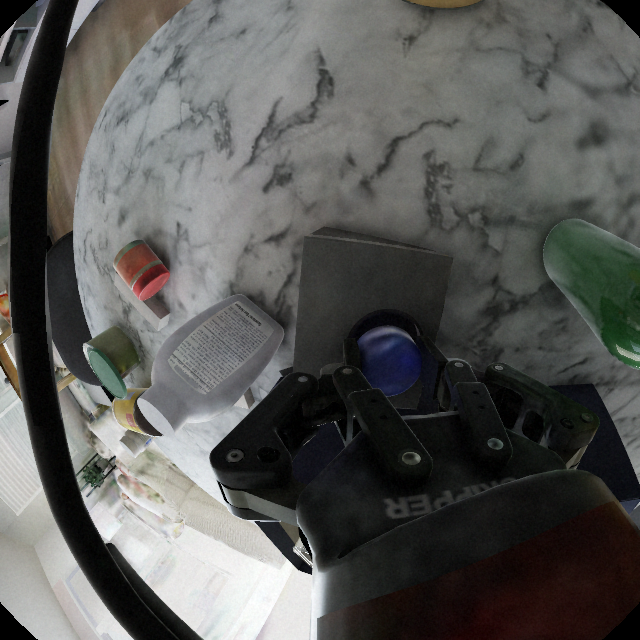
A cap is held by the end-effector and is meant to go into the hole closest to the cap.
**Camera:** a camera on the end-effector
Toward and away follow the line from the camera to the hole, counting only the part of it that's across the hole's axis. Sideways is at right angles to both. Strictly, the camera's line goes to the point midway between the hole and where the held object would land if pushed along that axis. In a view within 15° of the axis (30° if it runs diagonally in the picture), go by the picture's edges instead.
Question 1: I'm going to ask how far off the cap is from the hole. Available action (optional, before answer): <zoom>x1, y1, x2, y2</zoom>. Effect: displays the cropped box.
<zoom>340, 290, 490, 440</zoom>
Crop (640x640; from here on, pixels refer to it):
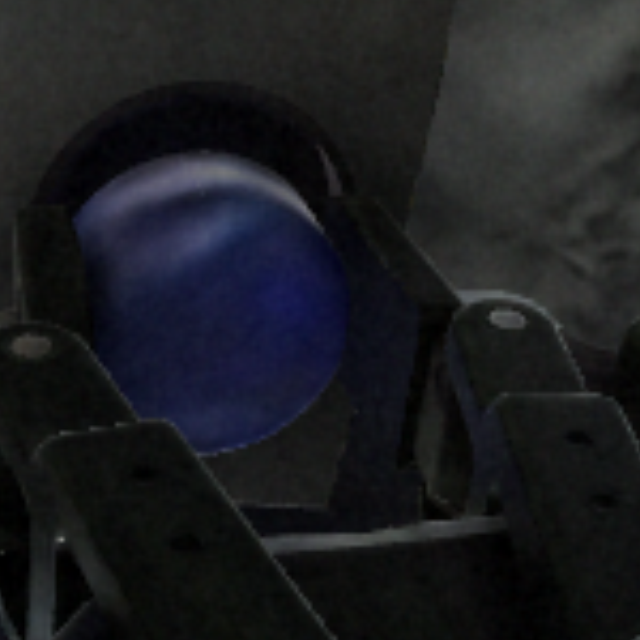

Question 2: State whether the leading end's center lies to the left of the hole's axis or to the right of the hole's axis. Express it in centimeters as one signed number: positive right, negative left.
-0.24

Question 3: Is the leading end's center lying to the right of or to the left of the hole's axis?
left

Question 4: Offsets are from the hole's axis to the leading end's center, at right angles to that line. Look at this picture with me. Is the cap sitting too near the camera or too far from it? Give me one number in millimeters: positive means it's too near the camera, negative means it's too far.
-3.1 mm
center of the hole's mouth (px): [194, 245]
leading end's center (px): [187, 279]
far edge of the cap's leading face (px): [223, 386]
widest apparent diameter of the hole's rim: 316 px
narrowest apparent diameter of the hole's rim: 281 px
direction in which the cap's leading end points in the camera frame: [0.02, -0.37, 0.93]
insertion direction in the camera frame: [0.06, -0.32, 0.95]
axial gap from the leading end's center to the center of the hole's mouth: 0.30 cm
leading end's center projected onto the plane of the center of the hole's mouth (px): [184, 270]
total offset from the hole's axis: 0.39 cm
